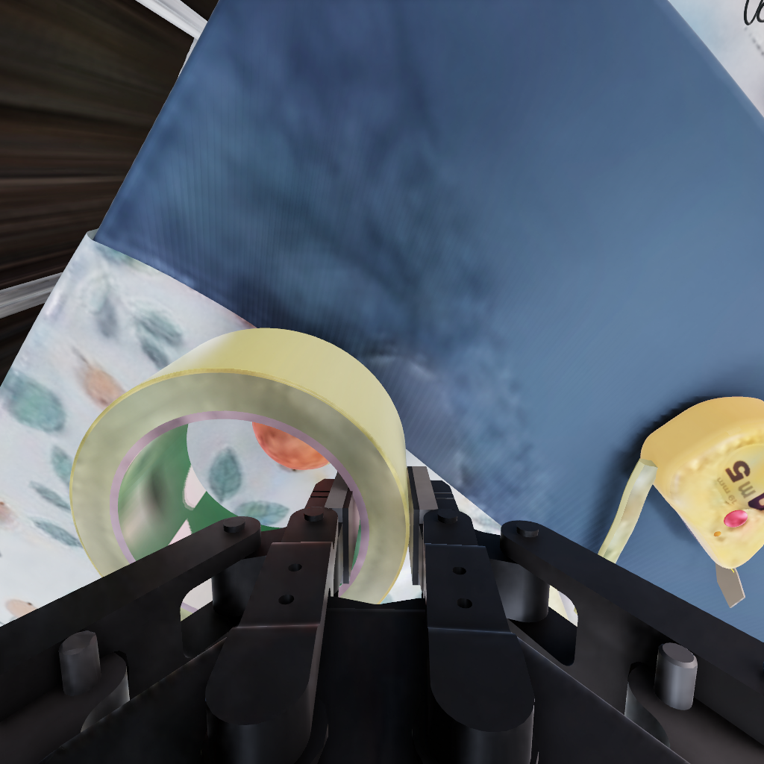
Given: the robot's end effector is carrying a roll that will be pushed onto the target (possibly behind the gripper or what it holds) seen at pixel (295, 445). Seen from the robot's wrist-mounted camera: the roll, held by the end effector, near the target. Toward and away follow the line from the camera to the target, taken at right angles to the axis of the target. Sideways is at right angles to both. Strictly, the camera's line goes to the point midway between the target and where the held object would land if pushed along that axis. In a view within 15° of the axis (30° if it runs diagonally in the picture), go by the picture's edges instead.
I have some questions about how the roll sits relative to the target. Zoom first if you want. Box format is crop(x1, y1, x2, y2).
crop(90, 230, 540, 680)
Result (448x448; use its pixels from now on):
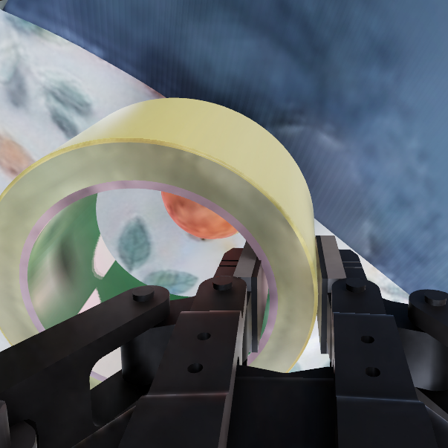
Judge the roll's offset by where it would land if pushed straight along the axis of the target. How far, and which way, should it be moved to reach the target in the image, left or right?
5.5 mm right
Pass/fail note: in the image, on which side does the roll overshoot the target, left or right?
Left
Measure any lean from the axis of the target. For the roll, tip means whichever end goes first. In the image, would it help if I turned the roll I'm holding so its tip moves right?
No
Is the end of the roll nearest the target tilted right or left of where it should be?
right
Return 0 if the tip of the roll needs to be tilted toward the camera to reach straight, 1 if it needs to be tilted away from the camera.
0
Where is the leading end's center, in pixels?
[186, 221]
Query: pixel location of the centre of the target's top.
[204, 214]
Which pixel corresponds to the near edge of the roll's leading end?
[231, 108]
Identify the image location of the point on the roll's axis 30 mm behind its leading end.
[165, 265]
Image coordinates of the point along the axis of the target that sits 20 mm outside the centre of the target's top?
[193, 244]
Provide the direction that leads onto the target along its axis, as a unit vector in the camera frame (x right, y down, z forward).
[0.03, -0.43, 0.90]
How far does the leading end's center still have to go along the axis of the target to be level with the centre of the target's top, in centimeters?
0.65 cm
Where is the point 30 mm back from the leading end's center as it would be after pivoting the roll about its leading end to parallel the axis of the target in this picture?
[166, 271]
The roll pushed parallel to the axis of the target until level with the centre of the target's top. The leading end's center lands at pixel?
[190, 213]
